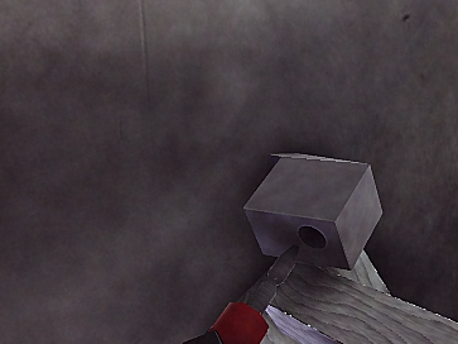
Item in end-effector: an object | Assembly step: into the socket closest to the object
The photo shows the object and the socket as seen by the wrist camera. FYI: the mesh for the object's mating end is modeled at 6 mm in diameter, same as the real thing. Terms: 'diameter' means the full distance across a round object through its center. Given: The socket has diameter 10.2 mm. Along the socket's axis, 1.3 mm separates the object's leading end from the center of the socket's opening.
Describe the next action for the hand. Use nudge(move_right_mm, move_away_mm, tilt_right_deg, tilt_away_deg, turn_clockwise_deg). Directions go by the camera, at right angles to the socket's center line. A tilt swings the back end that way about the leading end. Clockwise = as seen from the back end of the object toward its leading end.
nudge(2.8, -7.8, 1, 2, 0)
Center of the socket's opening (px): (312, 237)
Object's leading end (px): (296, 246)
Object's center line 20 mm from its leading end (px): (267, 289)
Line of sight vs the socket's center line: 54.5°
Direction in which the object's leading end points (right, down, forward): [0.47, -0.58, 0.67]
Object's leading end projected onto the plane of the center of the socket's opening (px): (297, 244)
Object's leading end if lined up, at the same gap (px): (310, 240)
